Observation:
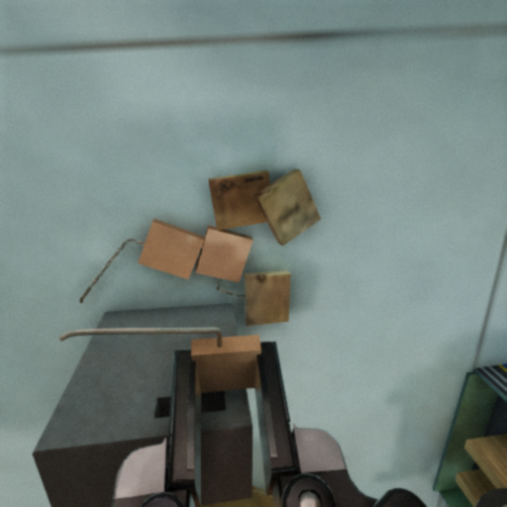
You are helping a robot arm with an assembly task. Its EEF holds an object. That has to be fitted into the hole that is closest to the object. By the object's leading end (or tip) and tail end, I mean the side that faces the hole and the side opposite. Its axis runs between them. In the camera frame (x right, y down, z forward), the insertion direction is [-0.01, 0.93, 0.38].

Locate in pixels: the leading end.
(227, 382)
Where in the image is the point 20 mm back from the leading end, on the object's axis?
(226, 352)
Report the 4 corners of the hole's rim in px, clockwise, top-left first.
(157, 397), (224, 390), (226, 410), (153, 418)
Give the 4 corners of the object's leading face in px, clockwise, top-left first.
(197, 378), (255, 373), (257, 387), (197, 393)
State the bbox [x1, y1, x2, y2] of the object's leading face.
[197, 373, 257, 393]
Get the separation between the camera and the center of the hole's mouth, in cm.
12.8 cm
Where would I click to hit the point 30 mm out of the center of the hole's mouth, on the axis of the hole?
(184, 333)
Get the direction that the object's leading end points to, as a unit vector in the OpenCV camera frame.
[-0.04, 0.74, 0.67]
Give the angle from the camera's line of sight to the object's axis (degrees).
26.2°
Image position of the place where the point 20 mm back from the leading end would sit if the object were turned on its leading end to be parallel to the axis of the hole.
(226, 336)
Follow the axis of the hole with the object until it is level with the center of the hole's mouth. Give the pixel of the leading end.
(227, 396)
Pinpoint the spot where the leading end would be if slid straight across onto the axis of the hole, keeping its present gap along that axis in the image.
(189, 389)
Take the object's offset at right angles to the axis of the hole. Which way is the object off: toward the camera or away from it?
Away from the camera, 1.1 mm.
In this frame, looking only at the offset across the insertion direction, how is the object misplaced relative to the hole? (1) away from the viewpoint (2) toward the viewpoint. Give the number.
1
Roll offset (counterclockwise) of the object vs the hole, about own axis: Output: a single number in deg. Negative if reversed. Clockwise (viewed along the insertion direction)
-1.6
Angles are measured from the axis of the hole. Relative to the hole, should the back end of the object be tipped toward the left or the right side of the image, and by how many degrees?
Toward the right side, 1.6 degrees
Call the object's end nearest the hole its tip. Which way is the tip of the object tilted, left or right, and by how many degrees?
Right, 1.6 degrees
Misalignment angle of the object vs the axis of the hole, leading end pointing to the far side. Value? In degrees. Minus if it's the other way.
19.9
